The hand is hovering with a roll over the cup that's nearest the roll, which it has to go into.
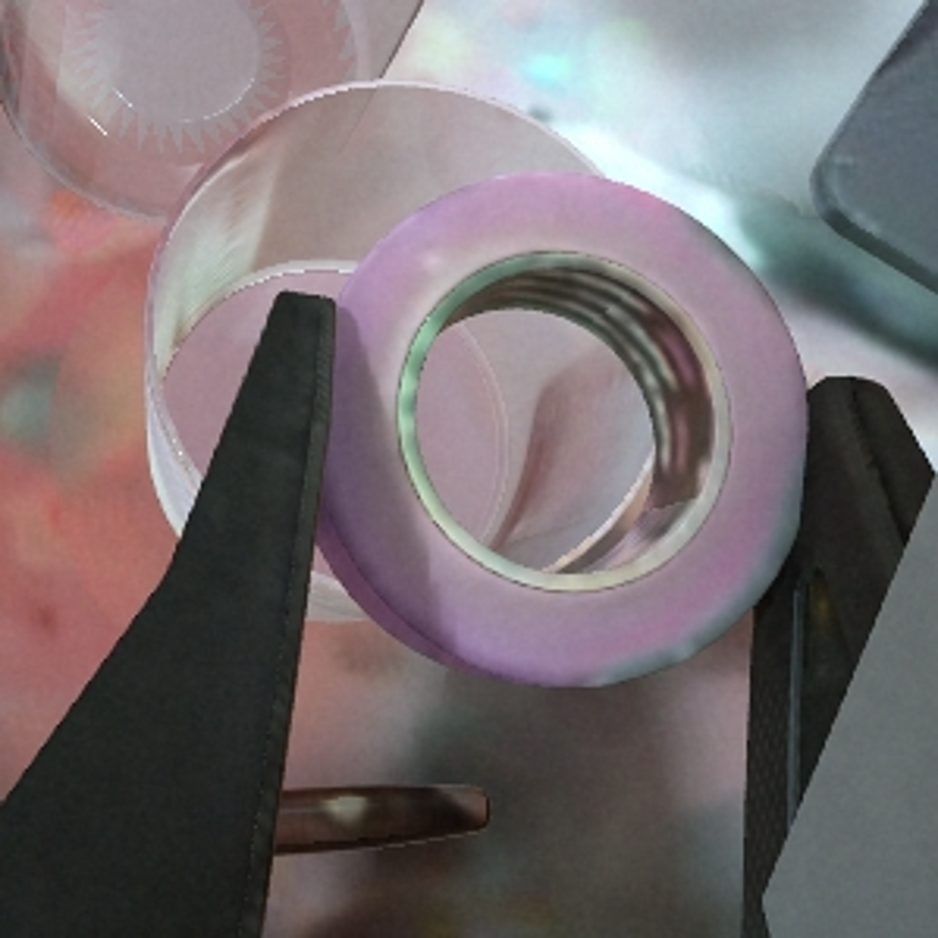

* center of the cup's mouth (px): (417,327)
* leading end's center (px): (521,442)
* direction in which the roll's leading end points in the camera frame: [-0.10, 0.27, 0.96]

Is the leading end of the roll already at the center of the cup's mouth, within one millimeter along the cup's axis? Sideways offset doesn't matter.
no
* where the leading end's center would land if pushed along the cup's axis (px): (492,463)
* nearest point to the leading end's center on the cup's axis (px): (441,297)

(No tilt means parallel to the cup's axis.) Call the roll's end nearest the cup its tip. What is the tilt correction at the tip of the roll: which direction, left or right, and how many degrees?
Left, 4°

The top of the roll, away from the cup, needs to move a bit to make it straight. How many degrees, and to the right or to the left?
4° to the right

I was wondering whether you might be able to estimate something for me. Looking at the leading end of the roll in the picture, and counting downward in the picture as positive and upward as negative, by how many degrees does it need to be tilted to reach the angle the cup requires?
+5°

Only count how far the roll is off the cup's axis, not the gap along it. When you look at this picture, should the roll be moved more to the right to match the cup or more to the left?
left

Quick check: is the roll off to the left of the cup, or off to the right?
It's off to the right.

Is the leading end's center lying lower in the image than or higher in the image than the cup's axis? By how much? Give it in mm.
lower, 13.6 mm

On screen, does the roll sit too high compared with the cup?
No
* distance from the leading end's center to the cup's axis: 15.5 mm
